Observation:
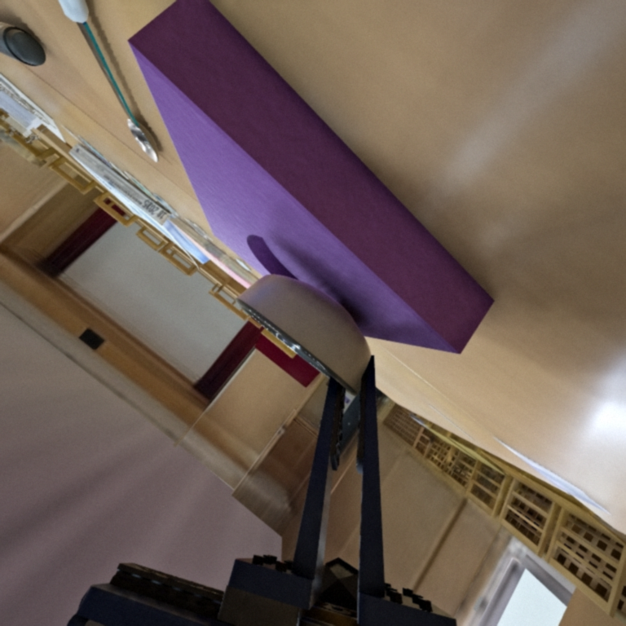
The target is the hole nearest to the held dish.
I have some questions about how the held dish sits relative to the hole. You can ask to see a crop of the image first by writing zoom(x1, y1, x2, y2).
zoom(160, 80, 500, 420)
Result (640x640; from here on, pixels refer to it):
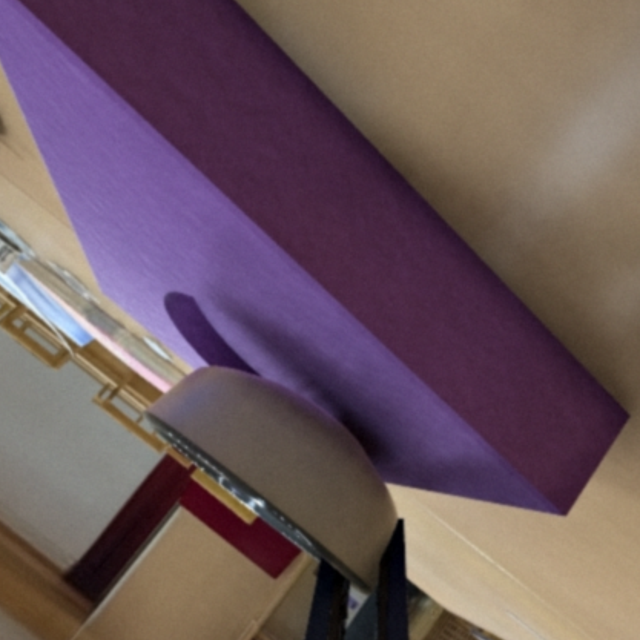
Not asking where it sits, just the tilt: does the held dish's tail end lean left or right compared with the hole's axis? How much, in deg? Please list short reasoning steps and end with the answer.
Leading end at [313, 424]
30 mm back along its center line: [258, 494]
If it were straight, that would be at [258, 494]
The difference has a component of 0.5 px left
At about 3.05 px/mm, that's 0.5 / 3.05 = 0.2 mm
Its tail end leans asin(0.2 / 30) = 0° that way
=> 0 degrees
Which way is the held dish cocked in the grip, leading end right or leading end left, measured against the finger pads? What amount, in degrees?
32 degrees right
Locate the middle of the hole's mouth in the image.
[257, 381]
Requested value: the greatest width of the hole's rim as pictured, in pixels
243
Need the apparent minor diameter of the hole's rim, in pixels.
55
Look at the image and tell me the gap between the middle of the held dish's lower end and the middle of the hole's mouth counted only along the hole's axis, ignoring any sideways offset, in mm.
1.6
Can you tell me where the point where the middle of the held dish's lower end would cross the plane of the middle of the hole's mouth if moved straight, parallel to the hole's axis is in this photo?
[316, 420]
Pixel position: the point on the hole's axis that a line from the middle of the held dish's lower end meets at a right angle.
[254, 384]
